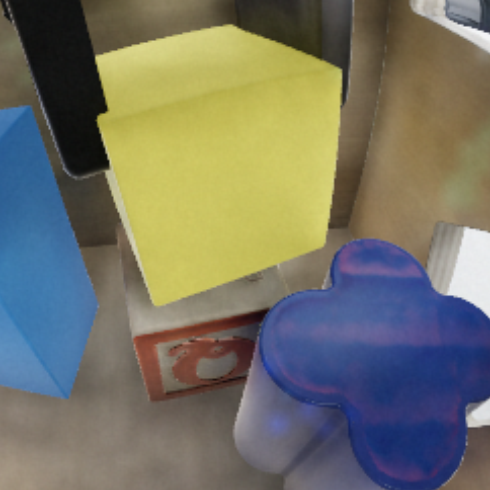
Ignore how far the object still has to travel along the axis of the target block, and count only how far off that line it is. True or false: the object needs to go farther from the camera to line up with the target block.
False
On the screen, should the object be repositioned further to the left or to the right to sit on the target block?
It should be repositioned further to the left.
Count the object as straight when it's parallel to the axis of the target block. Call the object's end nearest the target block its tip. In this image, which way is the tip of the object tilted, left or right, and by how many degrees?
Right, 4.2 degrees
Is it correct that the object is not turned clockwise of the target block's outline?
Yes
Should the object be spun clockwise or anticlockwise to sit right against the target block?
clockwise
